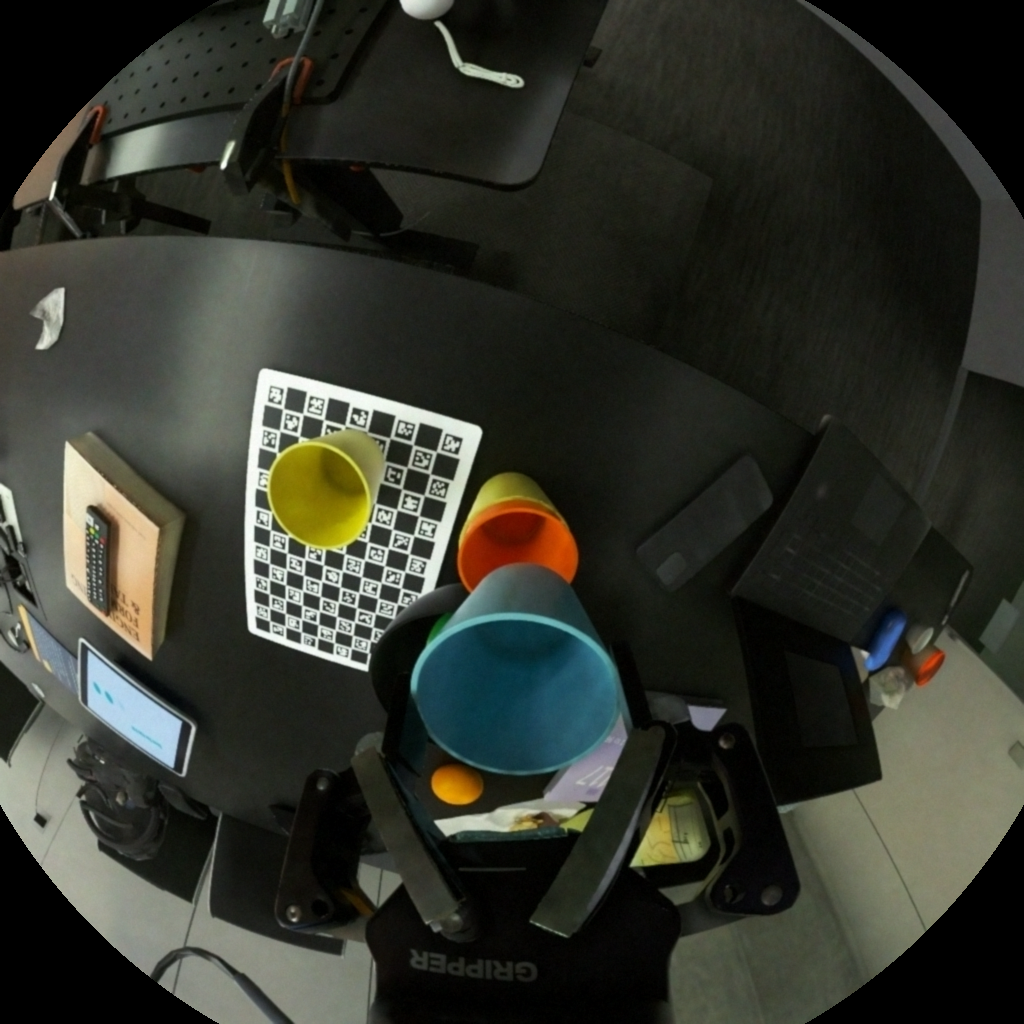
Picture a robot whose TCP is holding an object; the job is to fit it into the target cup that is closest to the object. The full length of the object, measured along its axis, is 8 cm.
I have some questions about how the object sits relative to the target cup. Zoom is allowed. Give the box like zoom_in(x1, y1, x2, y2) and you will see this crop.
zoom_in(290, 460, 690, 860)
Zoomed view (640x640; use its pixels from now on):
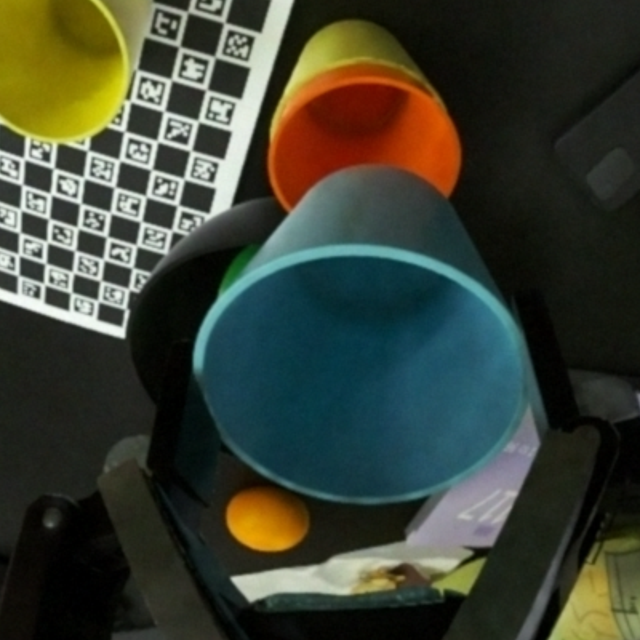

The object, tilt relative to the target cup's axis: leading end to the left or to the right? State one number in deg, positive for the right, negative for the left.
5

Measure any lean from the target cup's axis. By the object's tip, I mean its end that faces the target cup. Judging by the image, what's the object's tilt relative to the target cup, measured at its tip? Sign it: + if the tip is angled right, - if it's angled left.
5°

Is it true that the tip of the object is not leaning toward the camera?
Yes

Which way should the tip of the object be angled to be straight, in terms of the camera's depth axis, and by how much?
Toward the camera, 13°

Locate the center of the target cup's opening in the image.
[365, 165]

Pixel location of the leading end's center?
[375, 243]

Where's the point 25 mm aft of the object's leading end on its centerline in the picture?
[371, 279]

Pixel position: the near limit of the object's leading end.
[367, 163]

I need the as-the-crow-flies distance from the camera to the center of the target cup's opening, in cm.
26.2 cm

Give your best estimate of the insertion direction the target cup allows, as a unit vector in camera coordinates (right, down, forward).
[-0.05, -0.41, 0.91]

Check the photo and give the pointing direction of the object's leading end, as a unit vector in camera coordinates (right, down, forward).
[0.07, -0.21, 0.98]

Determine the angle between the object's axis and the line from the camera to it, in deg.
26°

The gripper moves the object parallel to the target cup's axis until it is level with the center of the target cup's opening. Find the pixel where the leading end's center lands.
[365, 165]
